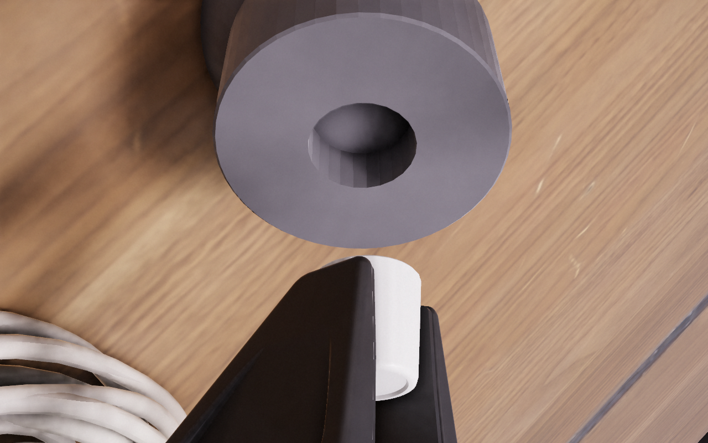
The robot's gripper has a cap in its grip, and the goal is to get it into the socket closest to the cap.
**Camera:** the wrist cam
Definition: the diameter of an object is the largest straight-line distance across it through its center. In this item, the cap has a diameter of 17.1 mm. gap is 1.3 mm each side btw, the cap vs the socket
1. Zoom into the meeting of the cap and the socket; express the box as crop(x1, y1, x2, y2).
crop(170, 40, 500, 370)
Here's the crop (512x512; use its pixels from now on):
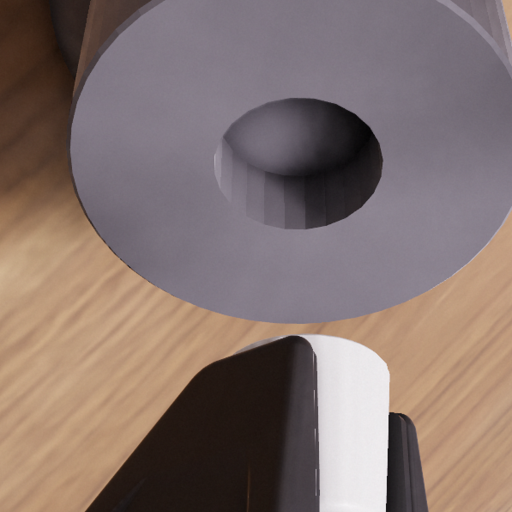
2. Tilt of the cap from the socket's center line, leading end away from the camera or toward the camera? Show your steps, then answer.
Leading end at [304, 374]
10 mm back along its center line: [305, 465]
If it were straight, that would be at [305, 453]
The difference has a component of 14.6 px away from the camera
At about 6.45 px/mm, that's 14.6 / 6.45 = 2.3 mm
Its tail end leans asin(2.3 / 10) = 13° that way, so its leading end points toward the camera
Final answer: Toward
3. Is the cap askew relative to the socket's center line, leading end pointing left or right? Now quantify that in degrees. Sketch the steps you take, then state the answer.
Leading end at [304, 374]
10 mm back along its center line: [305, 465]
If it were straight, that would be at [305, 453]
The difference has a component of 0.8 px left
At about 10.42 px/mm, that's 0.8 / 10.42 = 0.1 mm
Its tail end leans asin(0.1 / 10) = 1° that way, so its leading end points right
Final answer: Right, 1 degree
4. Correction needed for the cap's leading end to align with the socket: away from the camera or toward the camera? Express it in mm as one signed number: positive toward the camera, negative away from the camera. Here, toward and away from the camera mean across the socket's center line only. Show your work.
Leading end at [304, 374], socket at [298, 166]
Gap along the axis ≈ 31.0 mm
Pushed straight in, it lands at [299, 177]
Its miss has a component of 10.5 px away from the camera
Scale that way ≈ 6.59 px/mm
Offset = 10.5 / 6.59 = 1.6 mm
Final answer: 1.6
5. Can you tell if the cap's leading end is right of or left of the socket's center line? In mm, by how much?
Right, 0.1 mm
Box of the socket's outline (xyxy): [214, 97, 383, 229]
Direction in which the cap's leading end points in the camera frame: [-0.01, -0.84, 0.54]
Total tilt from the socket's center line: 13 degrees
